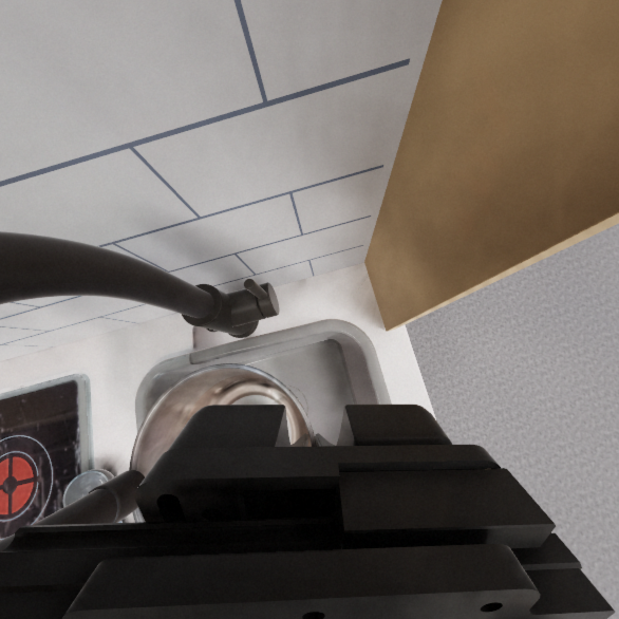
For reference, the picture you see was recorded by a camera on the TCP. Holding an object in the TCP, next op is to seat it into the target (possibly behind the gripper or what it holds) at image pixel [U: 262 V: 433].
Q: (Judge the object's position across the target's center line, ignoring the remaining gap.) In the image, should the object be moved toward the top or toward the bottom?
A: Bottom
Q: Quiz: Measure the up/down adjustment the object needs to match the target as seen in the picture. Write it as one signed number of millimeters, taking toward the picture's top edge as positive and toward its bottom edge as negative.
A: -5.3 mm
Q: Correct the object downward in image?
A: Yes
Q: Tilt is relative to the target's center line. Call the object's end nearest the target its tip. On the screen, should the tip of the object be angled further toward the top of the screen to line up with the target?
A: Yes
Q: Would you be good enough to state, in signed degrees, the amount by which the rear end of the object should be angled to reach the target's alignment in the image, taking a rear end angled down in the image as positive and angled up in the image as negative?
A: +3°
